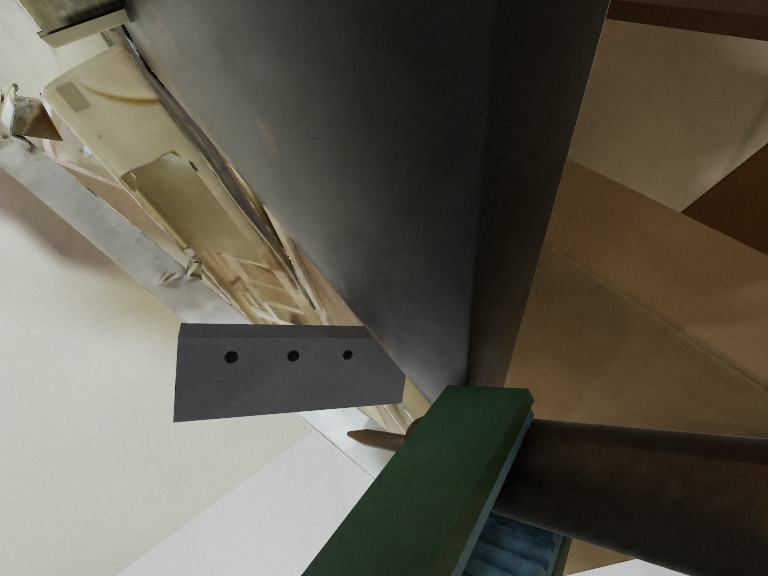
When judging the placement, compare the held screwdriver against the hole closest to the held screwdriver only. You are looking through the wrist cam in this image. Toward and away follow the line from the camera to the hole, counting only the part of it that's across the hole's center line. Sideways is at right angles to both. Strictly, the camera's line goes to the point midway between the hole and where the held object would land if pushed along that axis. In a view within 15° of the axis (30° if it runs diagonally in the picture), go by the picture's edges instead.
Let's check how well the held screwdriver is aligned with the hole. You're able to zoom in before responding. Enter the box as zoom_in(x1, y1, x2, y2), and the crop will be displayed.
zoom_in(190, 310, 410, 530)
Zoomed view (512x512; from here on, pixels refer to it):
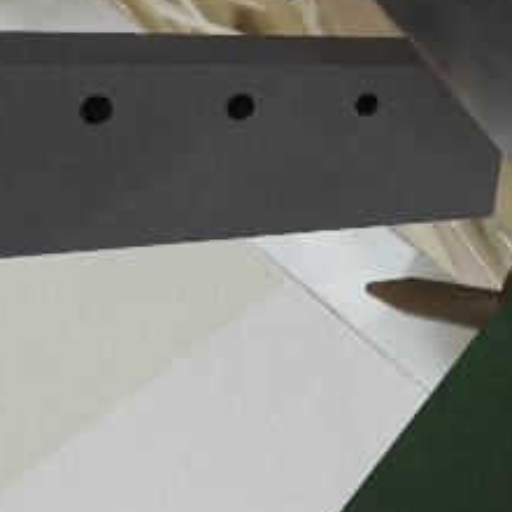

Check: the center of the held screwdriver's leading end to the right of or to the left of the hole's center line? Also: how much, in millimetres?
3.5 mm right

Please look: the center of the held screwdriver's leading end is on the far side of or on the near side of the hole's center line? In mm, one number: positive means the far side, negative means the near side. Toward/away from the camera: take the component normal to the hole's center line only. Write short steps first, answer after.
Leading end at (370, 288), hole at (240, 107)
Gap along the axis ≈ 93.5 mm
Pushed straight in, it lands at (248, 92)
Its miss has a component of 8.5 px to the near side
Scale that way ≈ 3.56 px/mm
Offset = 8.5 / 3.56 = 2.4 mm
Final answer: -2.4

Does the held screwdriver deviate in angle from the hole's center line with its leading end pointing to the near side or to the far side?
Far side

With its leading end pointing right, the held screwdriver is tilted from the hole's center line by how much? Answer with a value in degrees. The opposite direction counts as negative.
-24

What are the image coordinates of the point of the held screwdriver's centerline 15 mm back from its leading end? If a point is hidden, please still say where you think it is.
(427, 299)

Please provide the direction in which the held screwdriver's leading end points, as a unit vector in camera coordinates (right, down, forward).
[-0.64, 0.18, 0.75]

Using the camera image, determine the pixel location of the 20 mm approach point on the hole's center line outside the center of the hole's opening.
(257, 137)

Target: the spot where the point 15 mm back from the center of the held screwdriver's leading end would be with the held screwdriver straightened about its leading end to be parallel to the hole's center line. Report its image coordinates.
(404, 343)
